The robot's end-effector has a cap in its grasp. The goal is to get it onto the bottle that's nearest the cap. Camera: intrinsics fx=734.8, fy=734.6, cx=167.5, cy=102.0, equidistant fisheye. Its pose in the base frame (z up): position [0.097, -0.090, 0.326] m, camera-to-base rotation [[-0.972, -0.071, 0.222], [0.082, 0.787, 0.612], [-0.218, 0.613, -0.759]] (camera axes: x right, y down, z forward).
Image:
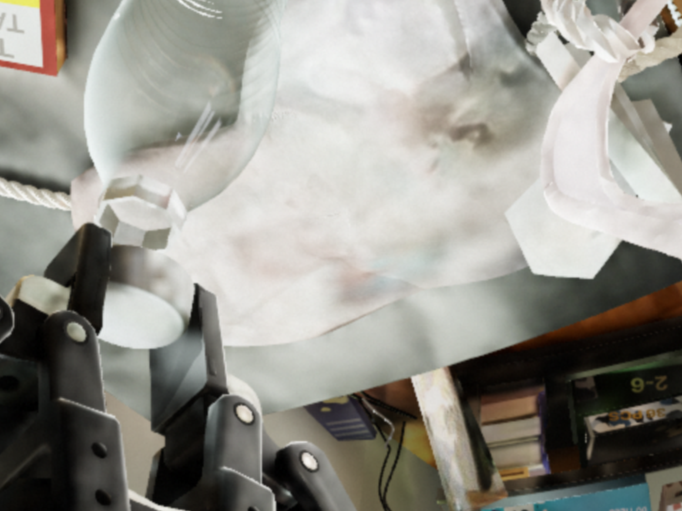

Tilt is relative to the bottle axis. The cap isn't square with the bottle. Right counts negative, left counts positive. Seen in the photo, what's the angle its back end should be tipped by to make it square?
4°
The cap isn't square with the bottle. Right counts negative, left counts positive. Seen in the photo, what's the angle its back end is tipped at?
-4°
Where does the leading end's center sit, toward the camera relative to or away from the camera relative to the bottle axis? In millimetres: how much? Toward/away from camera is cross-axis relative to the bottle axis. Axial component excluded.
toward, 2.3 mm
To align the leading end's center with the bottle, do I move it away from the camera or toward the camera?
away
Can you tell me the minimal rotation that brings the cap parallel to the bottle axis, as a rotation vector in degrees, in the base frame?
[1, 3, 0]
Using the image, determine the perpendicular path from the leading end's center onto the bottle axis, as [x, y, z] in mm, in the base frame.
[5.1, 0.8, 0.0]
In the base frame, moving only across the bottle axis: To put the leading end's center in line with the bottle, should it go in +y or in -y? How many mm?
+y, 0.8 mm
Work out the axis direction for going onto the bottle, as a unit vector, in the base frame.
[0.00, 0.00, -1.00]
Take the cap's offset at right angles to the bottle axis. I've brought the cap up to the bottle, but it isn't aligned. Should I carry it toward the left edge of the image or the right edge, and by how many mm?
The left edge, 4.6 mm
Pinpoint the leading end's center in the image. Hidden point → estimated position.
(136, 281)
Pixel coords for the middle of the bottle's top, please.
(136, 227)
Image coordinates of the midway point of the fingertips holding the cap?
(131, 281)
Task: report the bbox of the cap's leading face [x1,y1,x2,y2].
[80, 243, 194, 314]
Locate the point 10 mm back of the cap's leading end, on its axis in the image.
(129, 313)
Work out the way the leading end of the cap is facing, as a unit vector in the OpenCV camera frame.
[0.16, -0.63, 0.76]
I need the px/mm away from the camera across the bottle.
2.3
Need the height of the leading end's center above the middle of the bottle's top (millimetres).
18.9 mm
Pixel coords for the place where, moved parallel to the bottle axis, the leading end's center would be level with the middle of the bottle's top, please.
(154, 227)
